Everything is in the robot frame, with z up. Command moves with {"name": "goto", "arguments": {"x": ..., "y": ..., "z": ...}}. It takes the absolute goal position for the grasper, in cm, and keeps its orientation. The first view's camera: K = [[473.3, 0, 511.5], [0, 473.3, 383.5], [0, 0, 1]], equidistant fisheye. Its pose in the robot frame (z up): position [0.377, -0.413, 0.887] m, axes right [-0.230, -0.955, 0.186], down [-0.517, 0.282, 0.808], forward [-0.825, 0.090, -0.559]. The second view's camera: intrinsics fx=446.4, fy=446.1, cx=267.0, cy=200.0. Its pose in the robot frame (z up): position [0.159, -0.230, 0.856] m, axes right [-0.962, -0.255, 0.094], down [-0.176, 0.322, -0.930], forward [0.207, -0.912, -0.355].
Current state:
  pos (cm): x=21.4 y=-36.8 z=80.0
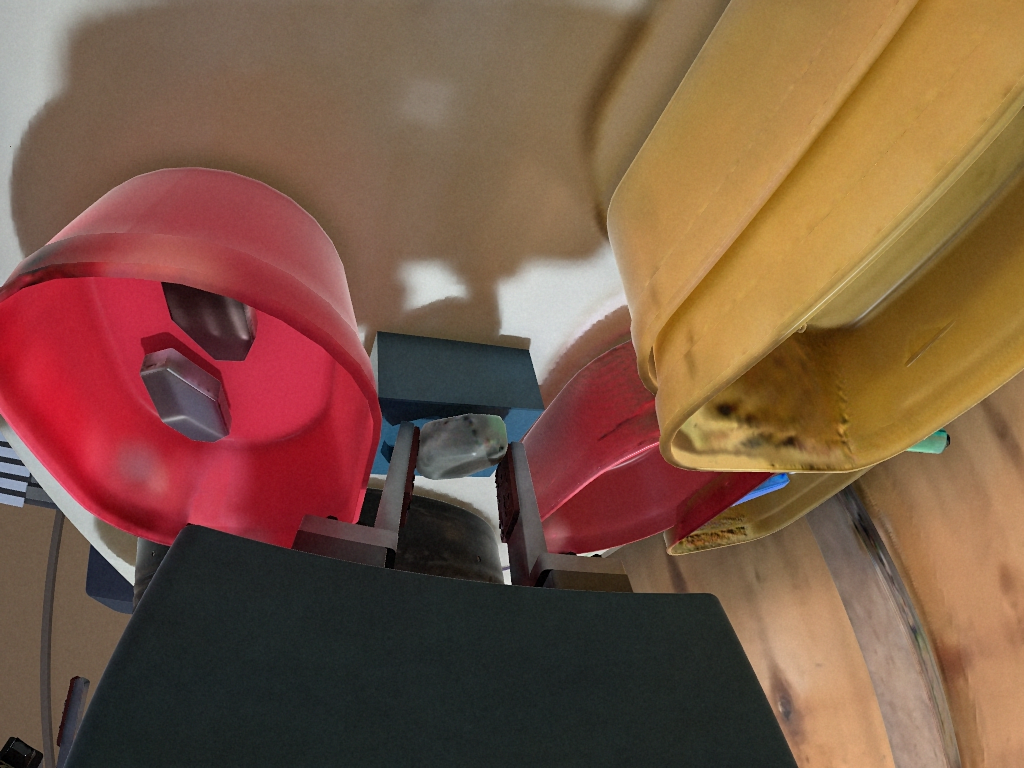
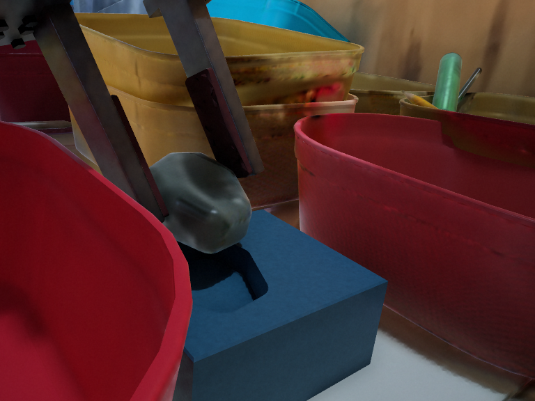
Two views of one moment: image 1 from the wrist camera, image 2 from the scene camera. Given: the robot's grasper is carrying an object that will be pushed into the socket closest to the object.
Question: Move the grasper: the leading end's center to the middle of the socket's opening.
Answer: {"name": "goto", "arguments": {"x": 20.0, "y": -34.7, "z": 79.4}}
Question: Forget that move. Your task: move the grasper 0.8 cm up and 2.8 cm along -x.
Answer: {"name": "goto", "arguments": {"x": 18.6, "y": -36.8, "z": 80.8}}
